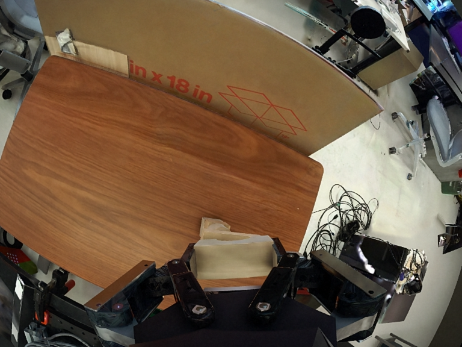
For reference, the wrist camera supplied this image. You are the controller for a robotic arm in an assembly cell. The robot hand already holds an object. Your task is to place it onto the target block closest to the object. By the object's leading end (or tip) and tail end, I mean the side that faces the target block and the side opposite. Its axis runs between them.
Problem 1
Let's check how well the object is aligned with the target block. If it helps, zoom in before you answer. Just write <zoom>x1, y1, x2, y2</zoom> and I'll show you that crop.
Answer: <zoom>140, 180, 280, 320</zoom>
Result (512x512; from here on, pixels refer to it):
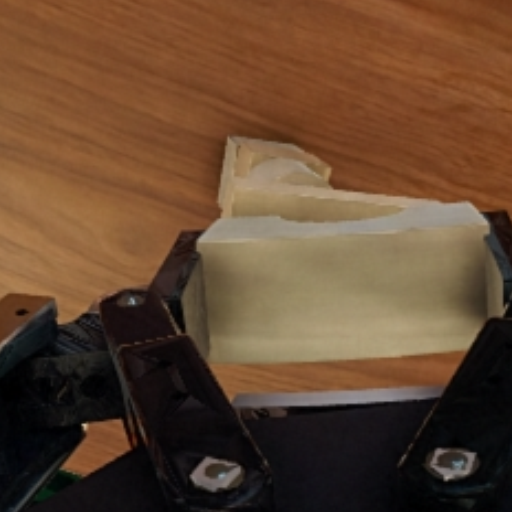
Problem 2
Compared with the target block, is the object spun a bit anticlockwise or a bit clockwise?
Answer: anticlockwise
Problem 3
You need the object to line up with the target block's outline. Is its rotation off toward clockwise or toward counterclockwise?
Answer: It's off toward counterclockwise.
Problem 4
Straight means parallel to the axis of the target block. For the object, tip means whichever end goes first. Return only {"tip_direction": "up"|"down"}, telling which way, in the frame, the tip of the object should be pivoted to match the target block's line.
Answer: {"tip_direction": "up"}
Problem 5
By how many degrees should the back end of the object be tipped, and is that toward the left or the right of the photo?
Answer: 16°, toward the right.
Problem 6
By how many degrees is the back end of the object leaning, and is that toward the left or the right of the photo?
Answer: 16°, toward the left.
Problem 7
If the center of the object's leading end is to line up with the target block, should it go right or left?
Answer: Right
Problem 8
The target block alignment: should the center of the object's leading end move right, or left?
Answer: Right
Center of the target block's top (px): (341, 253)
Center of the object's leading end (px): (347, 267)
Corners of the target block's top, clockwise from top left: (233, 185), (458, 209), (439, 311), (216, 295)
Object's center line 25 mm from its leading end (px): (346, 294)
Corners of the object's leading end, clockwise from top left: (217, 217), (469, 200), (475, 310), (227, 326)
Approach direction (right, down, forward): [-0.25, 0.06, 0.97]
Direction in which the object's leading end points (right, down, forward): [0.02, 0.14, 0.99]
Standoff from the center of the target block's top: 11.6 mm
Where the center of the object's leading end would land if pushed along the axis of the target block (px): (335, 254)
